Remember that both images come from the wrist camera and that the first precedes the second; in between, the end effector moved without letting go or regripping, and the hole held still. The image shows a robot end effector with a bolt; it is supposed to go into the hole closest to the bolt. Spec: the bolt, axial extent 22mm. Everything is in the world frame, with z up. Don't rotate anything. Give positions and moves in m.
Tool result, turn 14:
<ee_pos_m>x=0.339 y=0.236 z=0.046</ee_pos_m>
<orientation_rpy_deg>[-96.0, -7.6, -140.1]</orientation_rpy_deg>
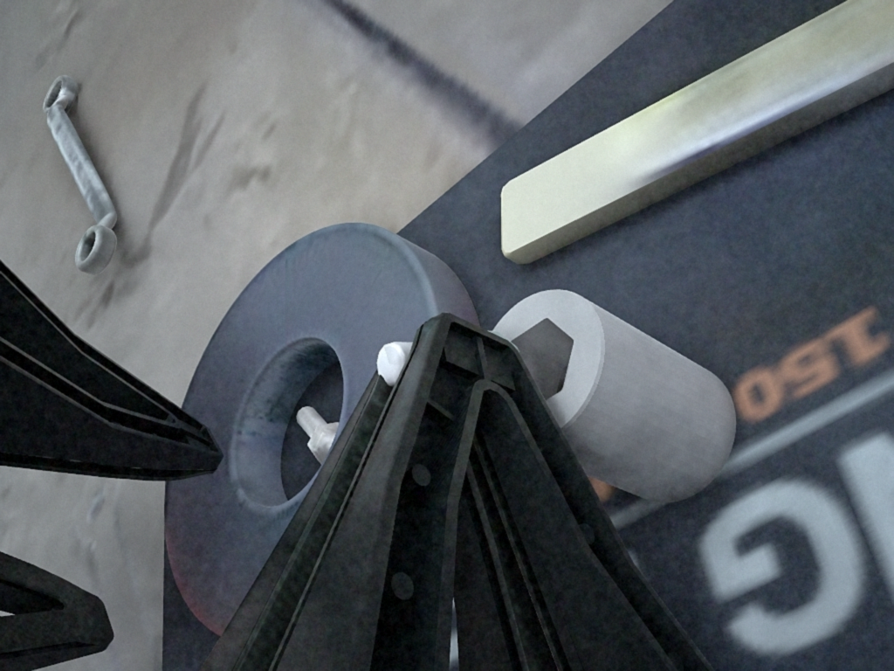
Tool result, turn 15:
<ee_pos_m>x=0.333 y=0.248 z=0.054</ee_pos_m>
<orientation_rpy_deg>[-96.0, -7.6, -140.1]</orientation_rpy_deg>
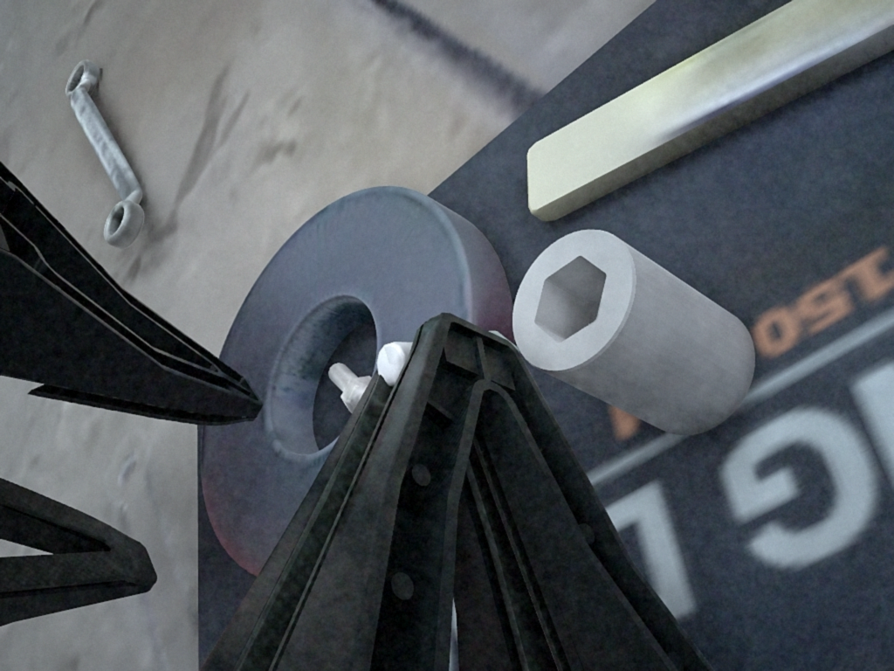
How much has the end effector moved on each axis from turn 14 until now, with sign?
x=-0.006 y=0.012 z=0.008

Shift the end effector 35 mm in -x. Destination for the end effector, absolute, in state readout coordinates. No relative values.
x=0.298 y=0.248 z=0.054
